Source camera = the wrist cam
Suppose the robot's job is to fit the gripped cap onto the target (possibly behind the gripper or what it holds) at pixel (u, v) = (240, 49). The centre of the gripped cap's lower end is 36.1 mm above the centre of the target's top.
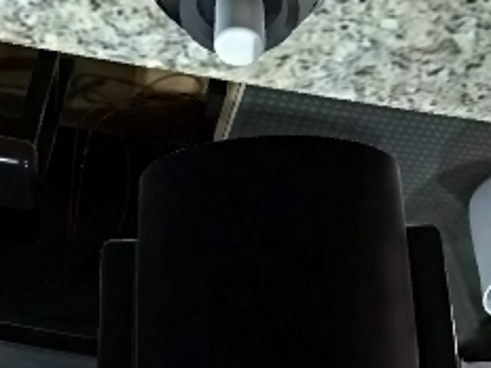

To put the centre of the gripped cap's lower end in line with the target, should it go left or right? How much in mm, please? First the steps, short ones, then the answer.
Leading end at (269, 183), target at (240, 49)
Gap along the axis ≈ 36.1 mm
Pushed straight on, it lands at (263, 60)
Its miss has a component of 22.9 px right
Scale that way ≈ 4.27 px/mm
Offset = 22.9 / 4.27 = 5.4 mm
Answer: 5.4 mm left
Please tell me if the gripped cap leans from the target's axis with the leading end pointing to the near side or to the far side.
Near side
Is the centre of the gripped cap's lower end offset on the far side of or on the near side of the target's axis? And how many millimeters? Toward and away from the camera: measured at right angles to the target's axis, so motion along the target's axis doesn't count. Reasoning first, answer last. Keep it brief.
Leading end at (269, 183), target at (240, 49)
Gap along the axis ≈ 36.1 mm
Pushed straight on, it lands at (263, 60)
Its miss has a component of 12.5 px to the far side
Scale that way ≈ 3.18 px/mm
Offset = 12.5 / 3.18 = 3.9 mm
Answer: 3.9 mm to the far side
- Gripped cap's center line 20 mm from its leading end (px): (273, 282)
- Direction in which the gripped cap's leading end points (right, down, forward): [-0.02, -0.87, 0.49]
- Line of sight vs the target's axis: 41 degrees
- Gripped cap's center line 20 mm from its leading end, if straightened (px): (273, 270)
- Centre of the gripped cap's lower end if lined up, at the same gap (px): (241, 172)
